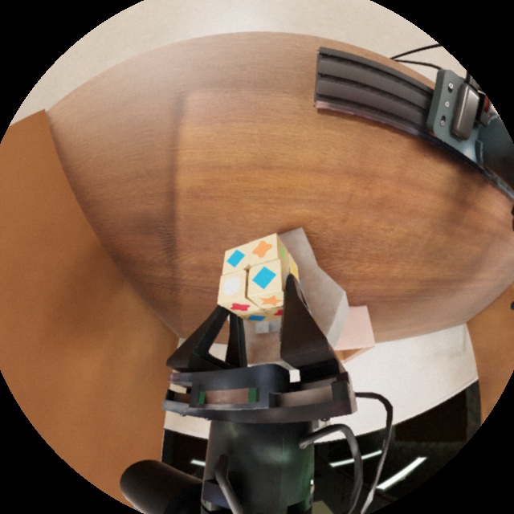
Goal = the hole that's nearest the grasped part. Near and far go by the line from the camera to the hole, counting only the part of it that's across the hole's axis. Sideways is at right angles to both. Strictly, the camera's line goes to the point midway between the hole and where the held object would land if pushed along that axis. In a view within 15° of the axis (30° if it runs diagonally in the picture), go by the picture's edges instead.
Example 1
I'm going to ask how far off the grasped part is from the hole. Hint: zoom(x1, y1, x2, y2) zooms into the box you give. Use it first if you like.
zoom(210, 230, 340, 360)
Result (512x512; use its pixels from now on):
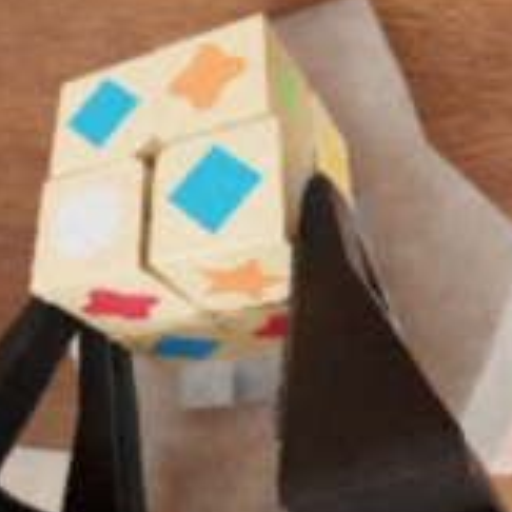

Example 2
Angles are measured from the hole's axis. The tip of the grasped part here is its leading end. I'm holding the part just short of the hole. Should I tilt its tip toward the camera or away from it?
Toward the camera.

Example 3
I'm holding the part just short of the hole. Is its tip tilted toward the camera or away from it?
Away from the camera.
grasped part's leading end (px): [256, 255]
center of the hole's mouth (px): [275, 301]
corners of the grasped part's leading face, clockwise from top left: [167, 190], [345, 142], [367, 334], [162, 370]
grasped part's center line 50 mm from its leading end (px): [148, 148]
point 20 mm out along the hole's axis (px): [242, 265]
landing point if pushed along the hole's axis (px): [288, 292]
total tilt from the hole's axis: 5 degrees
